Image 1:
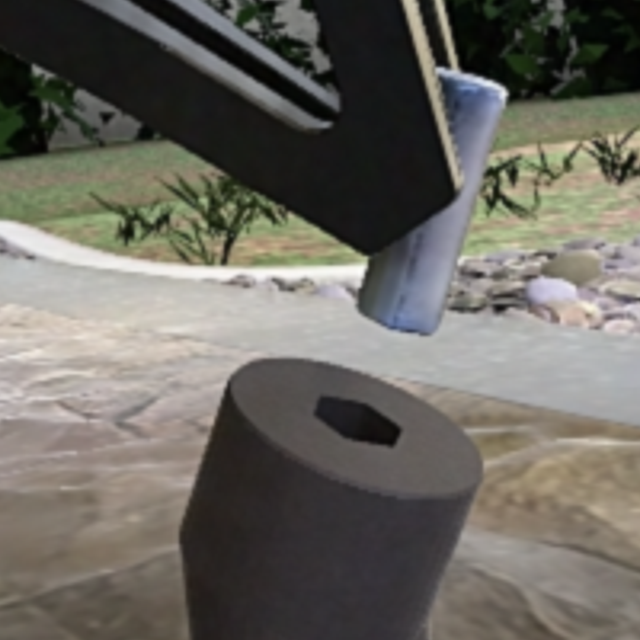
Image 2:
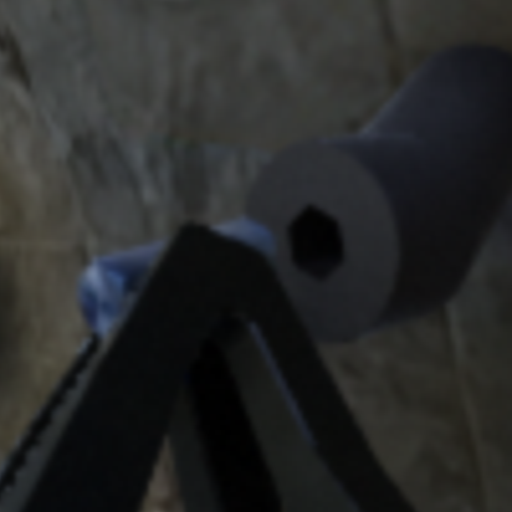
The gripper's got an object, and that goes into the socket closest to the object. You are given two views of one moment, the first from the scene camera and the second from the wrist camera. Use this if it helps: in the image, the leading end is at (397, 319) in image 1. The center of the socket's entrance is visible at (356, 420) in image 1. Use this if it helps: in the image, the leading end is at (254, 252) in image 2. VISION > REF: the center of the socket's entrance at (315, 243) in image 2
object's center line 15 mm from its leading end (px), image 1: (430, 200)
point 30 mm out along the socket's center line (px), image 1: (438, 193)
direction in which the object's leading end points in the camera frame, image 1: [-0.24, 0.95, 0.21]
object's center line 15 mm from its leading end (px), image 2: (182, 276)
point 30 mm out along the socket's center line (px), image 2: (175, 273)
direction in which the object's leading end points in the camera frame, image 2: [0.63, -0.18, 0.76]
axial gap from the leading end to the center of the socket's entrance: 14 mm
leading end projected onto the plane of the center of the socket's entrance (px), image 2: (315, 239)
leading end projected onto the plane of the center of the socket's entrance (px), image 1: (360, 422)
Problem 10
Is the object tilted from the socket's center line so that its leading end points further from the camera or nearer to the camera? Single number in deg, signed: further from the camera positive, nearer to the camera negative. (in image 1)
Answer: -2
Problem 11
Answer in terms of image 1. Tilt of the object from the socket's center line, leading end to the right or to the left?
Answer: right
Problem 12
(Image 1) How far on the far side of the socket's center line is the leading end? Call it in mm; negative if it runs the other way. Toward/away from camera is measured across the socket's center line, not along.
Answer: 0
